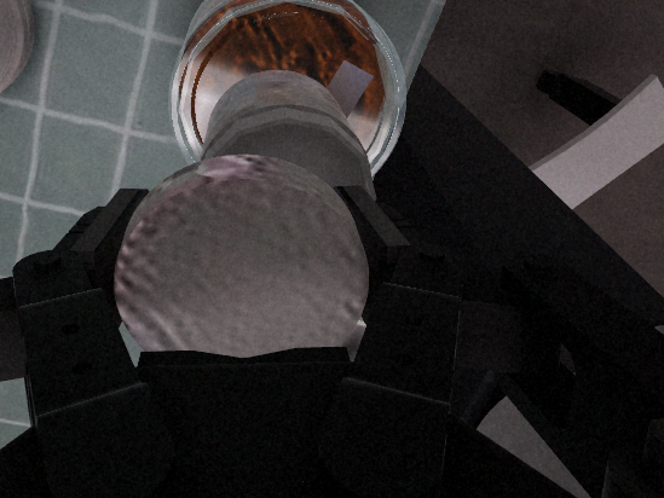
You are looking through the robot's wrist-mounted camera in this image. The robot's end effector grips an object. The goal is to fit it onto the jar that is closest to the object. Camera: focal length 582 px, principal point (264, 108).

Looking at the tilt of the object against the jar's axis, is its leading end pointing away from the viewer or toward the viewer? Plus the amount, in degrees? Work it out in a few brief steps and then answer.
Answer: If it were straight, the object would be seen about 35° from end-on
It's seen about 36° from end-on
Its rear end leans 36 - 35 = 1° away from the viewer, so its leading end points toward the viewer
Final answer: 1° toward
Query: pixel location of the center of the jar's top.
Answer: (286, 201)
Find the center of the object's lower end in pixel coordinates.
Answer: (242, 260)
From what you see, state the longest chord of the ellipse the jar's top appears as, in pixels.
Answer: 178
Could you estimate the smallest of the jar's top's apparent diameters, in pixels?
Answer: 155
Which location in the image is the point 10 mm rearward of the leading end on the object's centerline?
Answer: (242, 289)
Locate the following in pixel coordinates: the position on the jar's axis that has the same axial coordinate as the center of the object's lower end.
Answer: (294, 256)
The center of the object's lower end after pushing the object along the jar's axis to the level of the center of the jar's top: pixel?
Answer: (241, 205)
